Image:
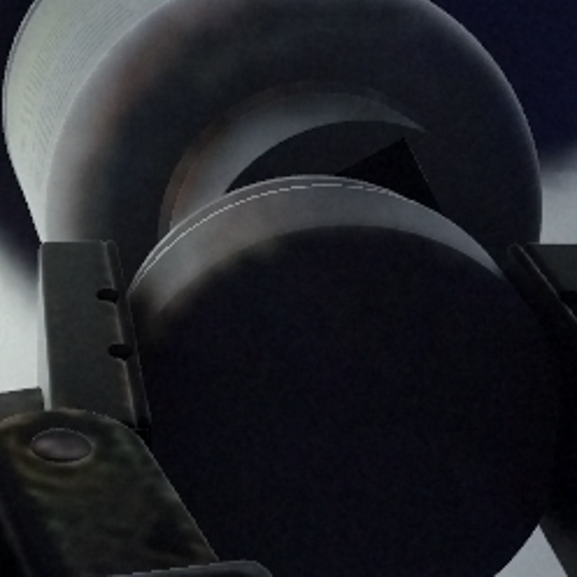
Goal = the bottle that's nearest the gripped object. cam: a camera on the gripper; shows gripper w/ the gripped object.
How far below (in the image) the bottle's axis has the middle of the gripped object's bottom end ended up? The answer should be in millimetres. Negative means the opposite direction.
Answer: 5.7
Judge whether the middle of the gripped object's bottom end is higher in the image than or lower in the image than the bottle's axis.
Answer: Lower
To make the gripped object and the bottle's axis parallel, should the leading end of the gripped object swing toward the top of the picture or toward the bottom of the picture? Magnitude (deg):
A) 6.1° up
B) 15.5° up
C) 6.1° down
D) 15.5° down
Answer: C
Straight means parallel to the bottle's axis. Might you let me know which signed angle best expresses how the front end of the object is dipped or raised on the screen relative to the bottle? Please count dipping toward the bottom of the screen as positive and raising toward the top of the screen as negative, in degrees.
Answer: -6.1°
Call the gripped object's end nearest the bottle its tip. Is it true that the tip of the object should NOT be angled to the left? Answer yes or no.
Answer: no
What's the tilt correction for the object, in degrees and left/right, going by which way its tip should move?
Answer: 3.4° left
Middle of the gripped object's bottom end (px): x=304, y=355
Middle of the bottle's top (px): x=355, y=279
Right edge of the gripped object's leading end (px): x=495, y=357
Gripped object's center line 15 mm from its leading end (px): x=335, y=431
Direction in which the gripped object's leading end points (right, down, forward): [0.02, -0.25, 0.97]
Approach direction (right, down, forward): [-0.04, -0.15, 0.99]
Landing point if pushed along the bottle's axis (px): x=290, y=336
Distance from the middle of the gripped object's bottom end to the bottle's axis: 8.5 mm
